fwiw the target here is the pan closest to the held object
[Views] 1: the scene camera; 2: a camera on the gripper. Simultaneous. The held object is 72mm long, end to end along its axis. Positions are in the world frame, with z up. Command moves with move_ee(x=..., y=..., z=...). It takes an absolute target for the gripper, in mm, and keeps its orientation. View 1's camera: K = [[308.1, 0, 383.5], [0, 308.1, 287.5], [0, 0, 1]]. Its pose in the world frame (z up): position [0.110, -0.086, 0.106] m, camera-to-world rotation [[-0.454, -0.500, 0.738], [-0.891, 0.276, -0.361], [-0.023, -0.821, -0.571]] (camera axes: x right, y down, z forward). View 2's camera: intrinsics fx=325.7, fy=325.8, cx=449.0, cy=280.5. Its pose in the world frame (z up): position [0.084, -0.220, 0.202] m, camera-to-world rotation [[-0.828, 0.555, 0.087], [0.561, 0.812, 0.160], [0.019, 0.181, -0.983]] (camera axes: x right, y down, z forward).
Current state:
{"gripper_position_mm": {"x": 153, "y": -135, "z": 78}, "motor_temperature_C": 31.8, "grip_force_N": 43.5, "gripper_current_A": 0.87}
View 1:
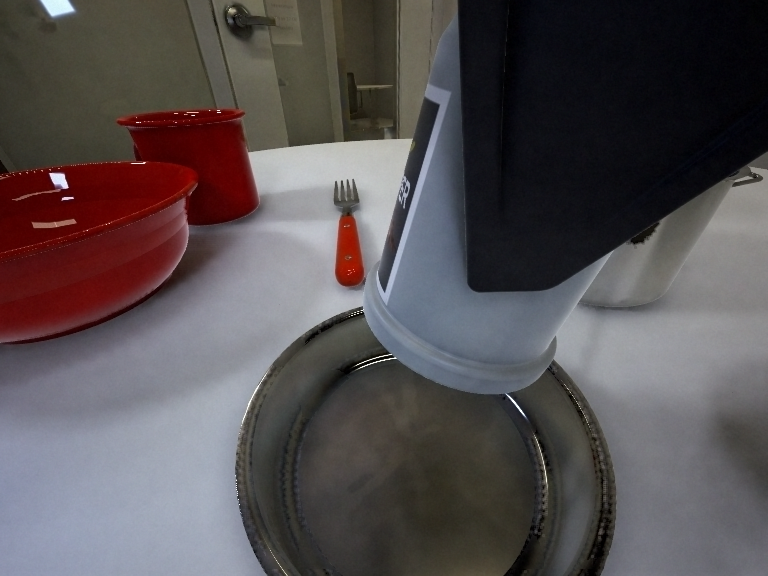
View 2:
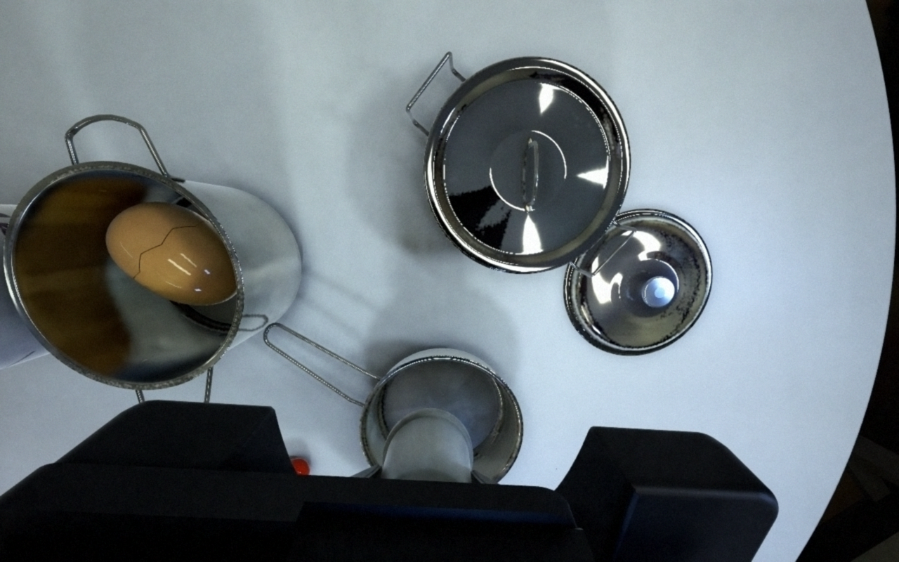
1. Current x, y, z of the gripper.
{"x": 153, "y": -135, "z": 78}
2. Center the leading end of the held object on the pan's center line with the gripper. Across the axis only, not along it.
move_ee(x=152, y=-125, z=78)
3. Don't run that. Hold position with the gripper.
move_ee(x=153, y=-135, z=78)
